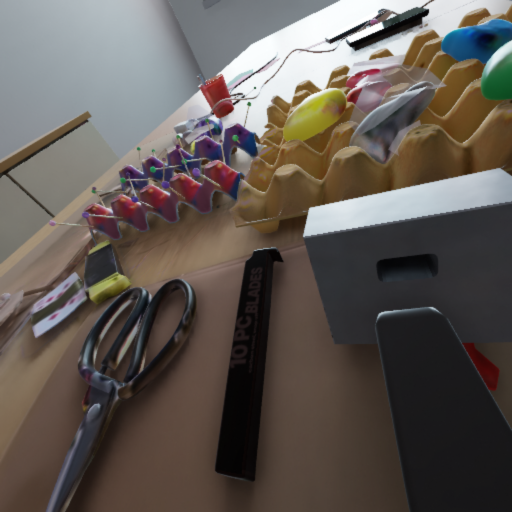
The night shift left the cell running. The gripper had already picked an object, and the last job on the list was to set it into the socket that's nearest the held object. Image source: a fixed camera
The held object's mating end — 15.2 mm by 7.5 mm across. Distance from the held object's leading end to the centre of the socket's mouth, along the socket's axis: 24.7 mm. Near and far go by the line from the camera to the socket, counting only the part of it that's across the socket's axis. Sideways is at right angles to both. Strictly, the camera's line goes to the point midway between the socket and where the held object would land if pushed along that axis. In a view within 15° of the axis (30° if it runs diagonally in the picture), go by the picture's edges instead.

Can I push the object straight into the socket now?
No. Tilt the object's tail end 4 degrees left and 6 degrees to the far side, pivoting on its leading end. Shift the object 3.2 mm right and 4.3 mm to the far side. Then slide it straight in.
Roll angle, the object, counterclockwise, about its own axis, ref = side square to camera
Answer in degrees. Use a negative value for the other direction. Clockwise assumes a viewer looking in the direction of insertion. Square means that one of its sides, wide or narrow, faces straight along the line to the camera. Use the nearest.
-8
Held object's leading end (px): (406, 319)
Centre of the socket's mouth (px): (406, 268)
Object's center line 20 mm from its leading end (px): (433, 393)
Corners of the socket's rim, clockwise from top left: (375, 260), (438, 252), (438, 277), (378, 282)
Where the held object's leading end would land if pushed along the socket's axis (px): (392, 260)
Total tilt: 7 degrees
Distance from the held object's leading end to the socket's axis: 5.4 mm
